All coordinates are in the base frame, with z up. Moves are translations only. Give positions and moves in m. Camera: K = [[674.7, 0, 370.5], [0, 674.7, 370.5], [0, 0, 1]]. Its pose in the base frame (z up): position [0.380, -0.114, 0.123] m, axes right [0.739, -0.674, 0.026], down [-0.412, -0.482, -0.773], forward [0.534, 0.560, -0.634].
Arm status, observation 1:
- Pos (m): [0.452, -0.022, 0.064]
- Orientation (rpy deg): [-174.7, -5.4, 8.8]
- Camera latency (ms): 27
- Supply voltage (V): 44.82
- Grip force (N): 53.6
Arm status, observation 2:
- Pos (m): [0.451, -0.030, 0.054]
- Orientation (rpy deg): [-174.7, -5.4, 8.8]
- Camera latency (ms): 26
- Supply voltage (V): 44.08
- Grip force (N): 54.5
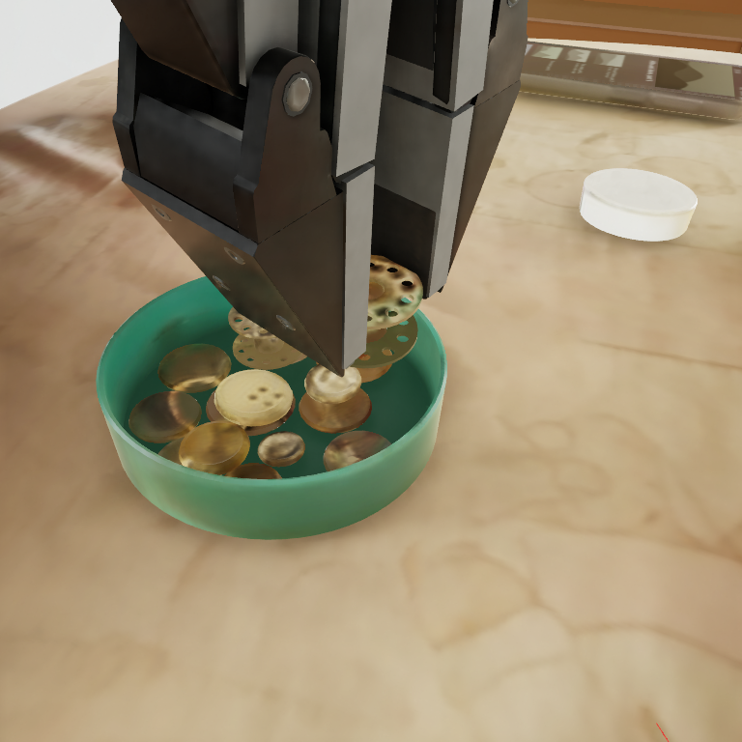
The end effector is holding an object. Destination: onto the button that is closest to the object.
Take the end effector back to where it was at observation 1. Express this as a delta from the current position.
[0.001, 0.008, 0.010]
